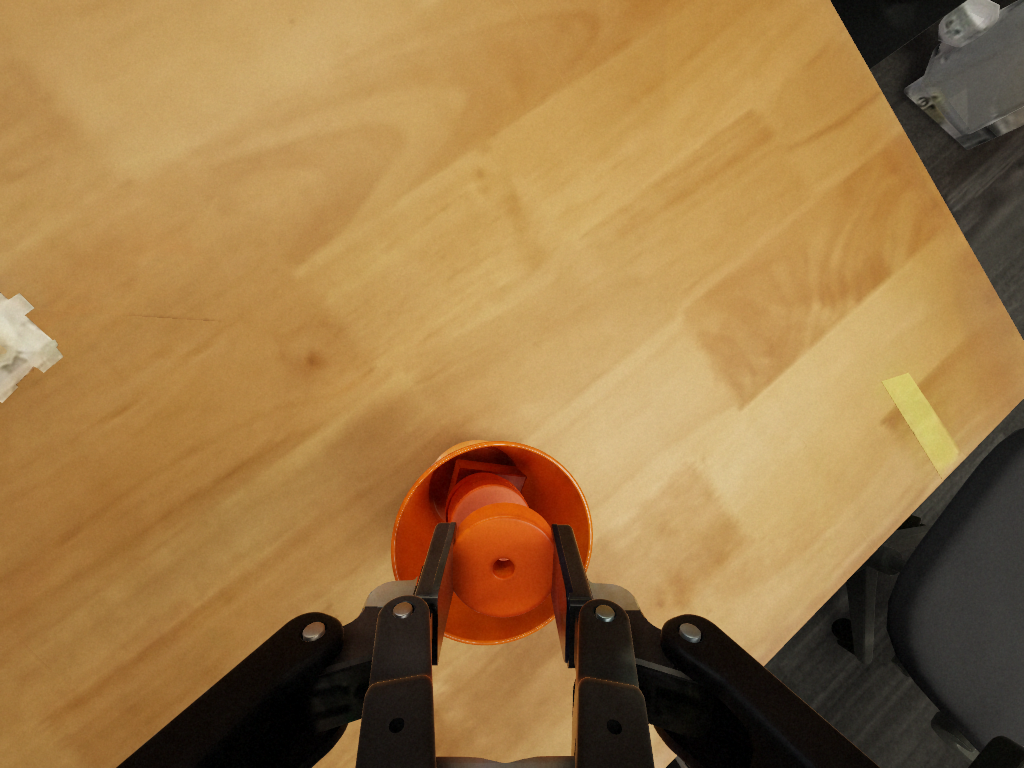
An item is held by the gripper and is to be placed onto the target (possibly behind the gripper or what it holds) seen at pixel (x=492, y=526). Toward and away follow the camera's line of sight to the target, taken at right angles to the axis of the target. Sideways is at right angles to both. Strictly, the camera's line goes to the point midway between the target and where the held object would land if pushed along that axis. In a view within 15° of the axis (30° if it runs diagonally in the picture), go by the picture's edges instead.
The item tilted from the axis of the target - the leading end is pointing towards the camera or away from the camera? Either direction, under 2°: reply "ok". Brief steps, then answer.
Leading end at (503, 550)
10 mm back along its center line: (503, 568)
If it were straight, that would be at (508, 563)
The difference has a component of 3.1 px away from the camera
At about 2.97 px/mm, that's 3.1 / 2.97 = 1.0 mm
Its rear end leans asin(1.0 / 10) = 6° that way, so its leading end points towards the camera
Final answer: towards
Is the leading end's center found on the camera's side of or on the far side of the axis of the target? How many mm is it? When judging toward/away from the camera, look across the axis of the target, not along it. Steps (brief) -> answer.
Leading end at (503, 550), target at (492, 526)
Gap along the axis ≈ 34.4 mm
Pushed straight on, it lands at (490, 518)
Its miss has a component of 8.2 px towards the camera
Scale that way ≈ 2.26 px/mm
Offset = 8.2 / 2.26 = 3.6 mm
Final answer: 3.6 mm to the camera's side
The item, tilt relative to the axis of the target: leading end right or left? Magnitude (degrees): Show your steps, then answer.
Leading end at (503, 550)
10 mm back along its center line: (503, 568)
If it were straight, that would be at (508, 563)
The difference has a component of 6.7 px left
At about 3.13 px/mm, that's 6.7 / 3.13 = 2.1 mm
Its rear end leans asin(2.1 / 10) = 12° that way, so its leading end points right
Final answer: 12° right
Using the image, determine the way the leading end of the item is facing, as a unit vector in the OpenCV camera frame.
[-0.02, -0.18, 0.98]
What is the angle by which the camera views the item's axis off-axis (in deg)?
33
